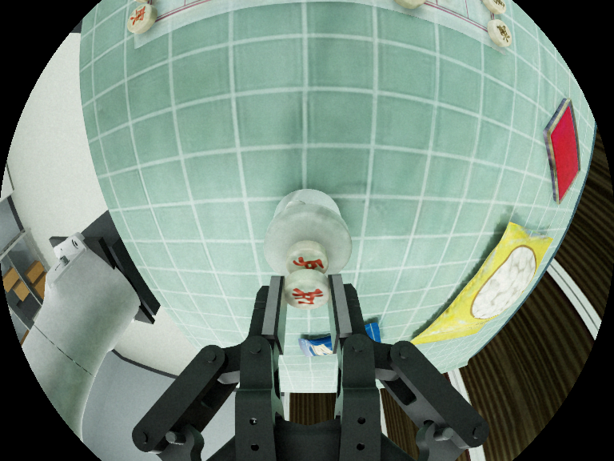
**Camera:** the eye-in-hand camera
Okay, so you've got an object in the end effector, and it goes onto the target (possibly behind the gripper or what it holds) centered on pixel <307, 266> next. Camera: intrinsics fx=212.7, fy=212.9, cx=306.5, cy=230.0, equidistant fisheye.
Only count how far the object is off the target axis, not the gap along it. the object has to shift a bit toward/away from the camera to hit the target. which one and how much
toward, 4.5 mm

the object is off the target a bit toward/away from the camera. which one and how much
away, 4.5 mm

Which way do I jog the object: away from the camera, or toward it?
toward
